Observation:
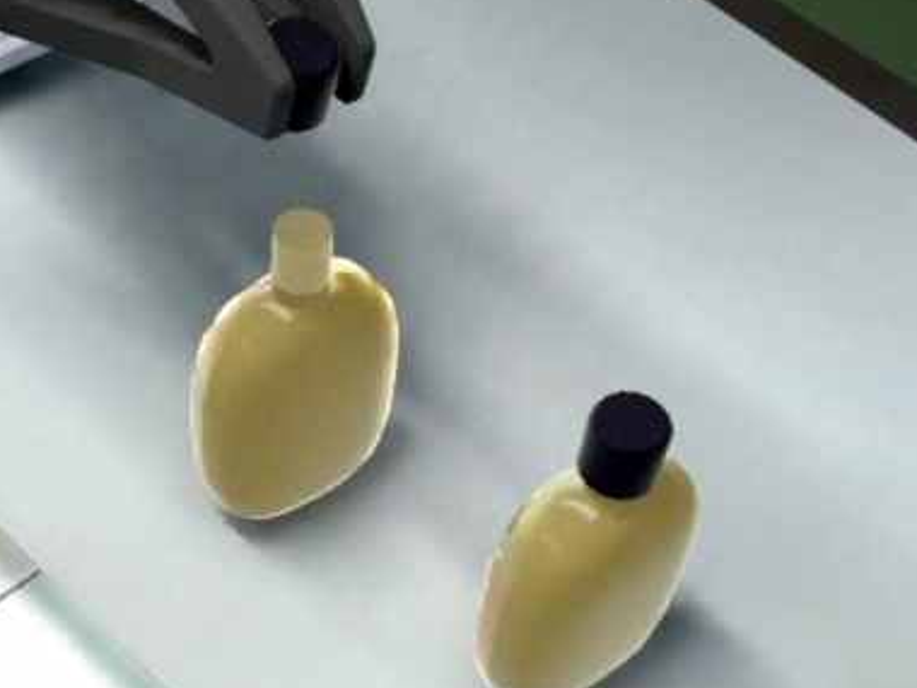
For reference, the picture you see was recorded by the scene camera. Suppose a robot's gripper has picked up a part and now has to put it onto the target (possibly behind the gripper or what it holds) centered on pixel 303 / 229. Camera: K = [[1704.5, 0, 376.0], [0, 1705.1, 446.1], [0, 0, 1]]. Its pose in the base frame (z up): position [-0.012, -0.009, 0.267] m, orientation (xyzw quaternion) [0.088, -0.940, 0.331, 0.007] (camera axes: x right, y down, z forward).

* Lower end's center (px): (287, 101)
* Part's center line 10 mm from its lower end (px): (295, 61)
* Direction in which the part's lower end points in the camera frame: [-0.18, 0.51, 0.84]
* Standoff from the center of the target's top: 30 mm
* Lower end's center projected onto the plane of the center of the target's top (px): (282, 225)
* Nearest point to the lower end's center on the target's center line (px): (309, 105)
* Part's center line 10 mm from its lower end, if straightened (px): (289, 56)
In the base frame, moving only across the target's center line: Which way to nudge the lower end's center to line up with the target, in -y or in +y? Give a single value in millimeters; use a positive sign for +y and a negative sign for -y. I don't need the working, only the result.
0
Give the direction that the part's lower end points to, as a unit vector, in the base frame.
[0.13, -0.10, -0.99]
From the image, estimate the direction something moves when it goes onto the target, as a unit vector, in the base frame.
[0.00, 0.00, -1.00]
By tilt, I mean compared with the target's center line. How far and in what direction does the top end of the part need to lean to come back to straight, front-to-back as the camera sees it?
7.1° away from the camera
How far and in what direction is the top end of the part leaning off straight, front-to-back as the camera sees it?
7.1° toward the camera
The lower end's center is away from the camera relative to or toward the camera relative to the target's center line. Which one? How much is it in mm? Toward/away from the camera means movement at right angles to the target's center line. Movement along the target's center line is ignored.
1 mm away
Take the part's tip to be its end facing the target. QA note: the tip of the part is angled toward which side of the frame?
Left
